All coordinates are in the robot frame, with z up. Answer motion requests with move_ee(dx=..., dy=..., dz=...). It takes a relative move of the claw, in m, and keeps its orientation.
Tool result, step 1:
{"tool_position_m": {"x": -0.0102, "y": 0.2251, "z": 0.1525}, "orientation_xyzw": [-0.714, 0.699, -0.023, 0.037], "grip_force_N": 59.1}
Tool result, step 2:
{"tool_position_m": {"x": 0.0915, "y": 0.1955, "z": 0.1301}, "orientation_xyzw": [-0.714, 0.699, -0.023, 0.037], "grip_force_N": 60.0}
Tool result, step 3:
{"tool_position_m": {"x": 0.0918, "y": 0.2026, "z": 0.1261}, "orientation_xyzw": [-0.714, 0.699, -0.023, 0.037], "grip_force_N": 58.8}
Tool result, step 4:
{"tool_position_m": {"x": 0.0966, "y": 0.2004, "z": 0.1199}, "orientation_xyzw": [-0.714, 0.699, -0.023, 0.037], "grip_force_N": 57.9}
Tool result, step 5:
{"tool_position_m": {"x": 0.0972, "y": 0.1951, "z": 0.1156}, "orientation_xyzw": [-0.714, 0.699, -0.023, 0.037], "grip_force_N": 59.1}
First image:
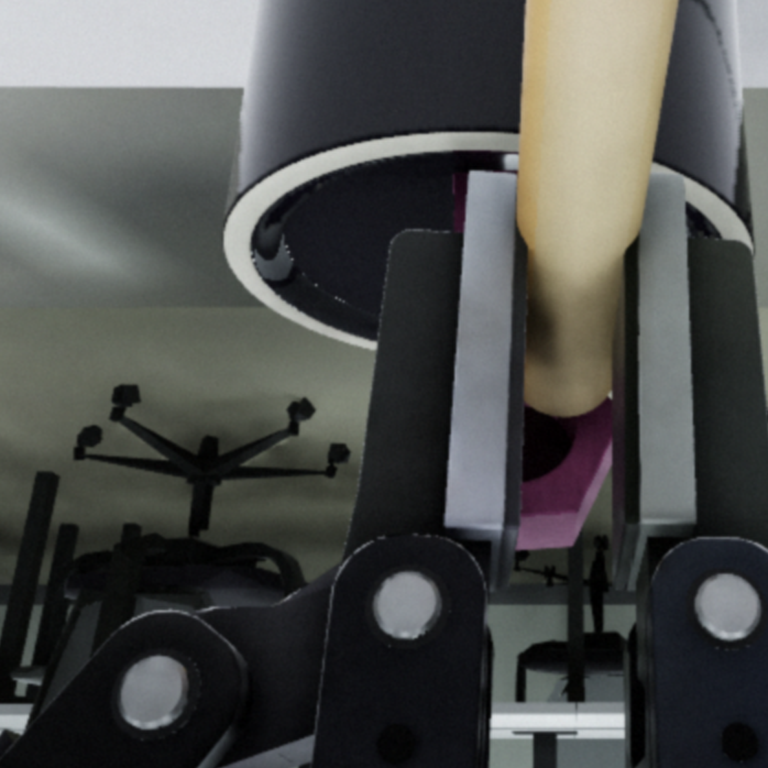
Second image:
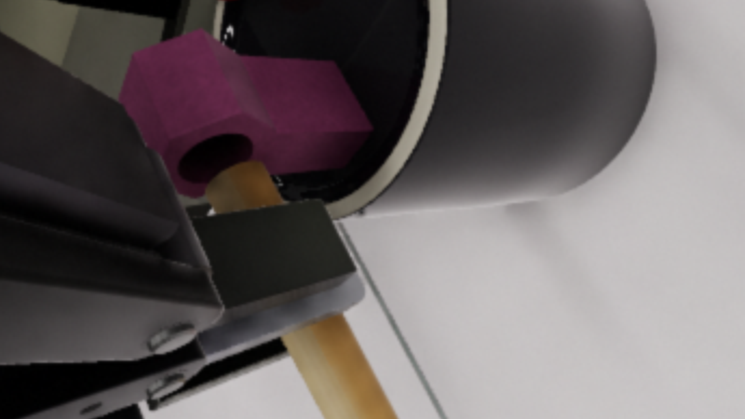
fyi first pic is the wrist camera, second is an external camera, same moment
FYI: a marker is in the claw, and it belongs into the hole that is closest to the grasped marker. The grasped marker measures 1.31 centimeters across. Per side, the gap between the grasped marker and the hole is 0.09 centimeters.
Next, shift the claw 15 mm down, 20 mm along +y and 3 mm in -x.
move_ee(dx=-0.0030, dy=0.0200, dz=-0.0150)

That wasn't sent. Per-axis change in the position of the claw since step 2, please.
{"x": 0.0057, "y": -0.0004, "z": -0.0145}
